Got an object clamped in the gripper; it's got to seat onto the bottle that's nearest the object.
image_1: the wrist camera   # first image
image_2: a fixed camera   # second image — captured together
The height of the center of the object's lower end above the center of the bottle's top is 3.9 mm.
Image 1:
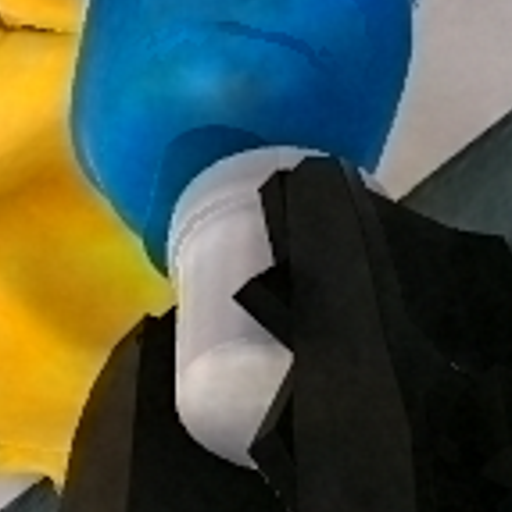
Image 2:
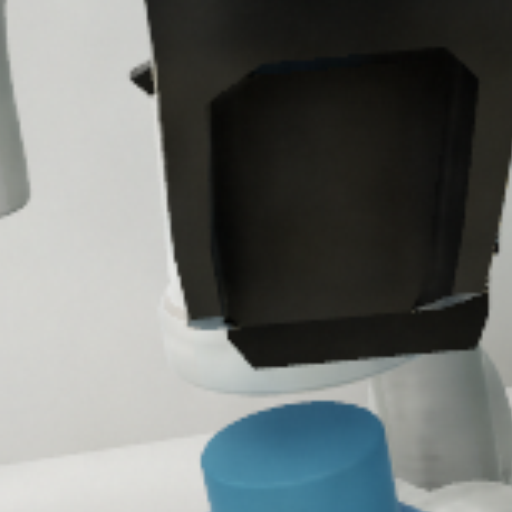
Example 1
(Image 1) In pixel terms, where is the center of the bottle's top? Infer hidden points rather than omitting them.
[210, 248]
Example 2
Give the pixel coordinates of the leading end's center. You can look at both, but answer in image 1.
[288, 232]
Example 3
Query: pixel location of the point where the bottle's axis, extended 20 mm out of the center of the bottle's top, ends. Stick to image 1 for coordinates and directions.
[188, 388]
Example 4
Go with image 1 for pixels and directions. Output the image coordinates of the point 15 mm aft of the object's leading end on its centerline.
[279, 338]
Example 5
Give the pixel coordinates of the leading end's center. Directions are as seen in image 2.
[309, 339]
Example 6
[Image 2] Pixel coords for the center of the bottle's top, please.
[290, 438]
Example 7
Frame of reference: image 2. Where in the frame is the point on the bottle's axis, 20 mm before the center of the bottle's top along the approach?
[246, 208]
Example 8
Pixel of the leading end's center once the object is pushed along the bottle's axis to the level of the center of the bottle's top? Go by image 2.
[317, 380]
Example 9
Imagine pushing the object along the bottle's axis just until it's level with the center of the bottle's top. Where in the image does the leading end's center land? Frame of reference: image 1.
[290, 207]
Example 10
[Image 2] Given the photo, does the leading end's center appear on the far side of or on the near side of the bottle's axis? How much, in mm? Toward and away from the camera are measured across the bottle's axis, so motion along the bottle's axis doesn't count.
10.8 mm to the far side
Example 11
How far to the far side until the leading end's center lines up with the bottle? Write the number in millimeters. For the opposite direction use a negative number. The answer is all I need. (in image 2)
-10.8
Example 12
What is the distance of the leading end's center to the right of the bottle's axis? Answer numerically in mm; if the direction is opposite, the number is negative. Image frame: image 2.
3.1
